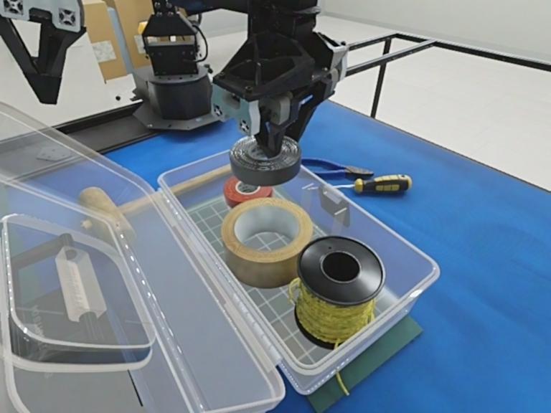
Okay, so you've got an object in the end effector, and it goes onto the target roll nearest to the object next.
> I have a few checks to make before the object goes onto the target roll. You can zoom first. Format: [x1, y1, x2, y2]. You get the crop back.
[200, 130, 370, 300]
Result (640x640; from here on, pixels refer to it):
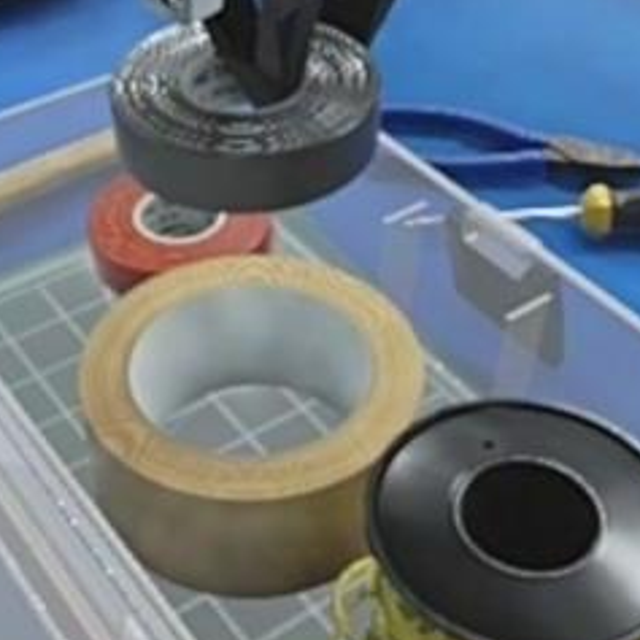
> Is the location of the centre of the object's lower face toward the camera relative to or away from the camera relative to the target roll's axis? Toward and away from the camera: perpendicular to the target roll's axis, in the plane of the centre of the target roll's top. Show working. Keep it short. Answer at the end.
Bottom at [247, 135], target roll at [250, 363]
Gap along the axis ≈ 74.9 mm
Pushed straight on, it lands at [253, 324]
Its miss has a component of 38.8 px away from the camera
Scale that way ≈ 2.11 px/mm
Offset = 38.8 / 2.11 = 18.4 mm
Final answer: away
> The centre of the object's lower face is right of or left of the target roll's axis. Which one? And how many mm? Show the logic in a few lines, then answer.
Bottom at [247, 135], target roll at [250, 363]
Gap along the axis ≈ 74.9 mm
Pushed straight on, it lands at [253, 324]
Its miss has a component of 4.1 px right
Scale that way ≈ 3.06 px/mm
Offset = 4.1 / 3.06 = 1.3 mm
Final answer: right, 1.3 mm
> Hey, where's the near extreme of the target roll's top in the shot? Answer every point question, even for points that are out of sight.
[254, 500]
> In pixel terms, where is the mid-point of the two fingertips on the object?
[296, 94]
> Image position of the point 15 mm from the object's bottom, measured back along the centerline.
[245, 91]
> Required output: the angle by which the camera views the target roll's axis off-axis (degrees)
45°
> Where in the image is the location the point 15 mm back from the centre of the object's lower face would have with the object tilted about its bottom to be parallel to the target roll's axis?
[246, 91]
